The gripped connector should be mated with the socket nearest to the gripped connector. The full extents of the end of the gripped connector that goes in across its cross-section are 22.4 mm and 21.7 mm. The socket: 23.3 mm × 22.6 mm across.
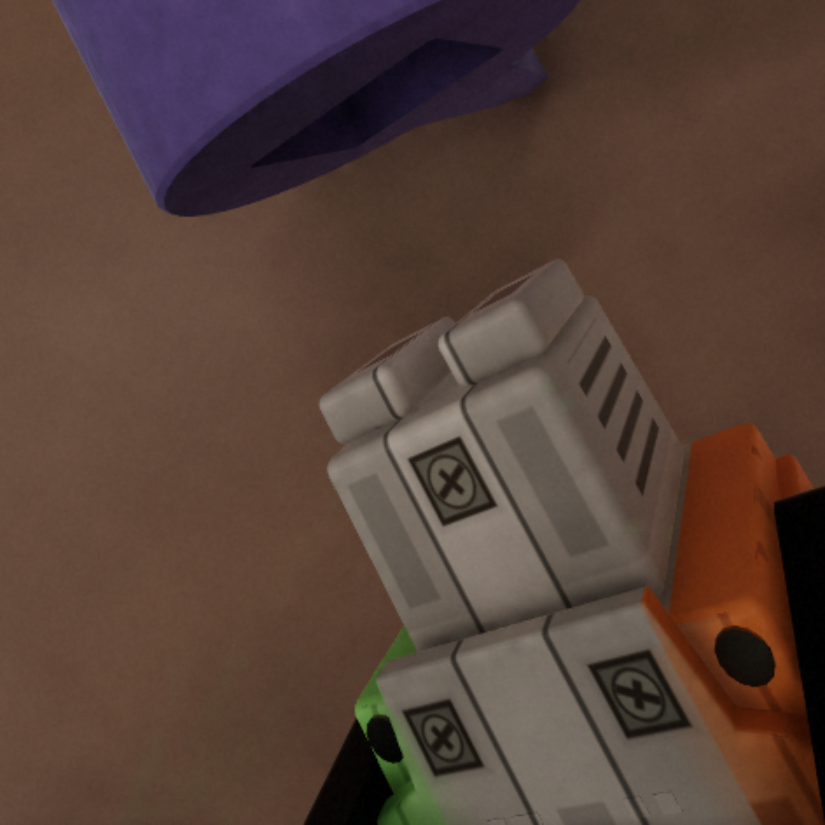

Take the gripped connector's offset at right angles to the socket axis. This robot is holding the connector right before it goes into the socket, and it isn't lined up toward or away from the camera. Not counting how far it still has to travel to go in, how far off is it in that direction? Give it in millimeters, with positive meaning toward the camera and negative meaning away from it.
+6.5 mm
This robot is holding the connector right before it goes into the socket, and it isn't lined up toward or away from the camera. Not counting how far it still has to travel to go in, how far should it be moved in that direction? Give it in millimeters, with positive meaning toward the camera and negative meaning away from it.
-6.5 mm
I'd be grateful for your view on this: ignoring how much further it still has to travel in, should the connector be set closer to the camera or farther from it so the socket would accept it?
farther
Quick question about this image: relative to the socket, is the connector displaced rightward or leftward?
It's displaced leftward.
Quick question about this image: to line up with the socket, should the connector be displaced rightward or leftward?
It should be displaced rightward.
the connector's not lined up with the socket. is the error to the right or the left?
to the left
